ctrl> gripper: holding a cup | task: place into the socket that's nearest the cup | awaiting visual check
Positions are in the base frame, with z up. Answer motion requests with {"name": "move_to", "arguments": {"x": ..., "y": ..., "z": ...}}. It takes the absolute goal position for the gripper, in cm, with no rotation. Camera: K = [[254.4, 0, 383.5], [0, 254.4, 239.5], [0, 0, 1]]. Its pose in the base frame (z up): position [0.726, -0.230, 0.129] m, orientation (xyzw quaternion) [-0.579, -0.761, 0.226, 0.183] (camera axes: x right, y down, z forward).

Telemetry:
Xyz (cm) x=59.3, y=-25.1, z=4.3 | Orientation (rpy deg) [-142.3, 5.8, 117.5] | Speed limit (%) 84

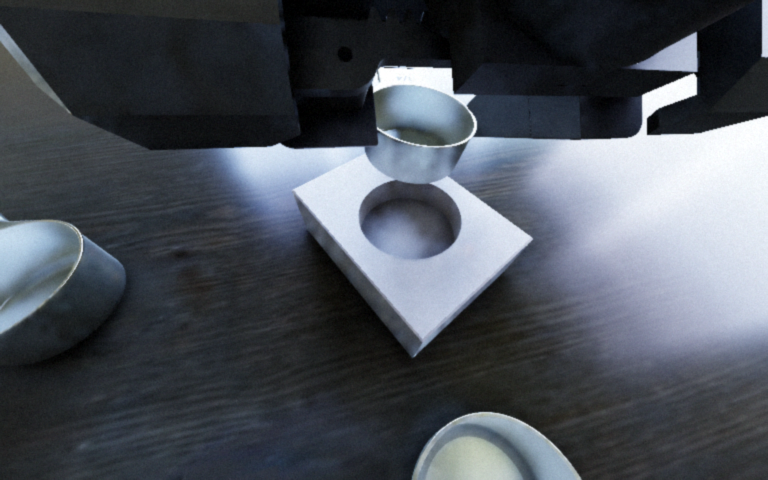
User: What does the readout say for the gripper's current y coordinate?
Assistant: -25.1
